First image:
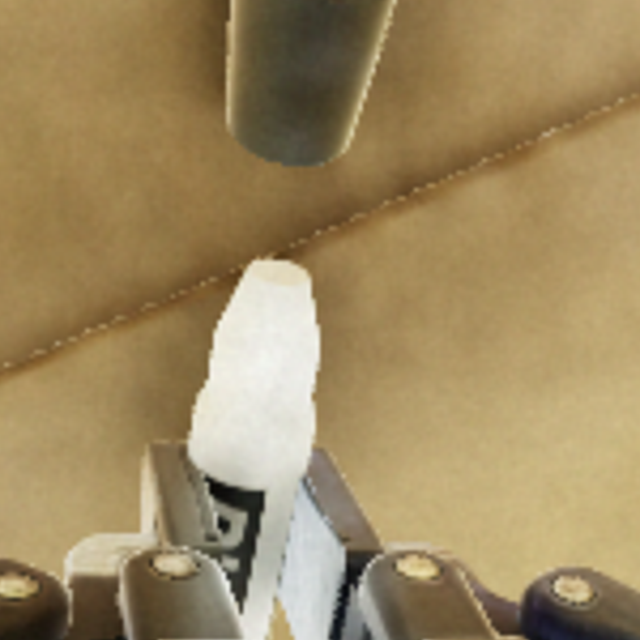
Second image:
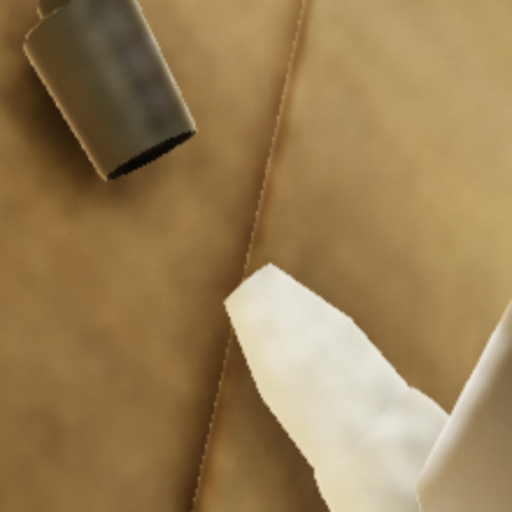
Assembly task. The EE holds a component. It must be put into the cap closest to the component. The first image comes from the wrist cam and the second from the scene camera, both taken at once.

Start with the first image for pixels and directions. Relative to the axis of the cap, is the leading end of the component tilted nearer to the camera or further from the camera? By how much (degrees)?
15° further

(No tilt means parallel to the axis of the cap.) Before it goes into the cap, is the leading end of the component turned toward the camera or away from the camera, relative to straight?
away

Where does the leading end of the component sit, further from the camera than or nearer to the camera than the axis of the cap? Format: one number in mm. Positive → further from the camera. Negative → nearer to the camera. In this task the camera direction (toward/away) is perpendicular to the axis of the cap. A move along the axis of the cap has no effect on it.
-3

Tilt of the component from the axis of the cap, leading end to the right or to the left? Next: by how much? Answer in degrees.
3° left

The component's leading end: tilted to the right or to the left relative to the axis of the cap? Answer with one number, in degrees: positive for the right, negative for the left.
-3

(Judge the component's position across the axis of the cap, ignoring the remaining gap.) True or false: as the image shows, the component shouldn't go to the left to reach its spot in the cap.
False
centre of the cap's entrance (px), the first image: [288, 130]
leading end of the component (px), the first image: [278, 272]
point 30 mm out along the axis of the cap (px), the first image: [252, 312]
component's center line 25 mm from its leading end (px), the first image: [252, 433]
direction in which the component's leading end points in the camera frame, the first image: [0.05, -0.90, -0.44]
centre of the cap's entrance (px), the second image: [149, 153]
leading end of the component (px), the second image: [248, 284]
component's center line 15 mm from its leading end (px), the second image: [338, 397]
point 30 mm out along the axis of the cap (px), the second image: [269, 376]
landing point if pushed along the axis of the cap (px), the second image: [169, 142]
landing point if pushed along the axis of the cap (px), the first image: [304, 144]

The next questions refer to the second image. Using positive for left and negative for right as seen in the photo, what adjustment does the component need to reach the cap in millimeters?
+3 mm

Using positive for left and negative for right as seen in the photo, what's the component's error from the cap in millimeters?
-3 mm
